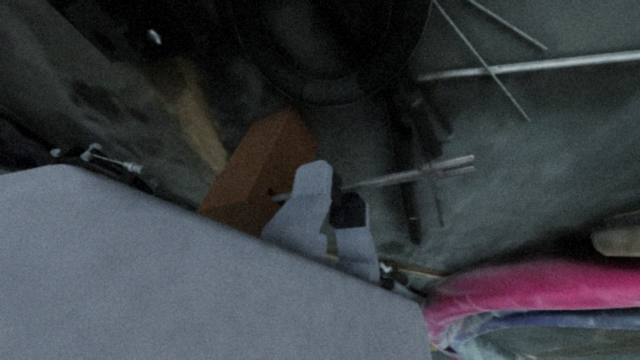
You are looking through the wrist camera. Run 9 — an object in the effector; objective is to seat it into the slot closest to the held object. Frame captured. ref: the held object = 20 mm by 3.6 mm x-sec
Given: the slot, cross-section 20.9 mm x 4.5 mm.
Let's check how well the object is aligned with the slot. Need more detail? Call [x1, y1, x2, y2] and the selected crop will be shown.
[230, 100, 400, 270]
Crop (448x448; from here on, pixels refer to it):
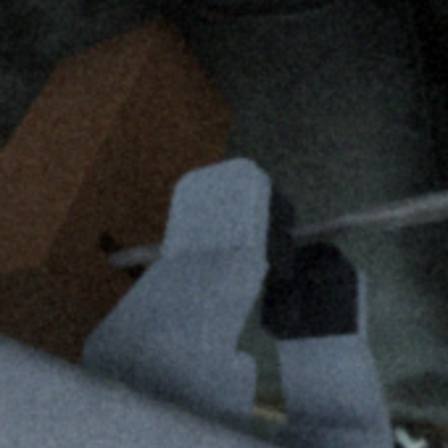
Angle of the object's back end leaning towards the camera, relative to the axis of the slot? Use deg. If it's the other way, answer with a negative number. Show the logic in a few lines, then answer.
Leading end at (135, 266)
50 mm back along its center line: (334, 227)
If it were straight, that would be at (333, 227)
The difference has a component of 1.4 px farther from the camera
At about 2.03 px/mm, that's 1.4 / 2.03 = 0.7 mm
Its back end leans asin(0.7 / 50) = 1° that way, so its leading end points closer to the camera
Answer: -1
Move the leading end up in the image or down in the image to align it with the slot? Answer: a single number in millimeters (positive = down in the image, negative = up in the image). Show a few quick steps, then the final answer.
Leading end at (135, 266), slot at (127, 263)
Gap along the axis ≈ 0.7 mm
Pushed straight in, it lands at (133, 267)
Its miss has a component of 4.4 px down in the image
Scale that way ≈ 4.33 px/mm
Offset = 4.4 / 4.33 = 1.0 mm
Answer: -1.0
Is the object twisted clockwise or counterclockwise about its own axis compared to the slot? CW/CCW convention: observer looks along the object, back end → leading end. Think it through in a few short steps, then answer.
Across its leading end, its midline runs from (135, 259) to (135, 274)
Matched to the slot, that would run from (138, 260) to (133, 272)
So it's rolled about 27° counterclockwise
Answer: counterclockwise
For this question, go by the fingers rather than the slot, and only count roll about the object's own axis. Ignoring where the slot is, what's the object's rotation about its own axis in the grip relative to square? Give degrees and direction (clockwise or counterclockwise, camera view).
15° counterclockwise
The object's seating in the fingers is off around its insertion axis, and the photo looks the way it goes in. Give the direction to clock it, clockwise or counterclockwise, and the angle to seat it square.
clockwise, 15°
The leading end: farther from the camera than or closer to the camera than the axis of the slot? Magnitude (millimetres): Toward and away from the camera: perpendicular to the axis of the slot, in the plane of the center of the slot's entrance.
1.7 mm farther
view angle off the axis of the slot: 48 degrees
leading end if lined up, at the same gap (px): (130, 263)
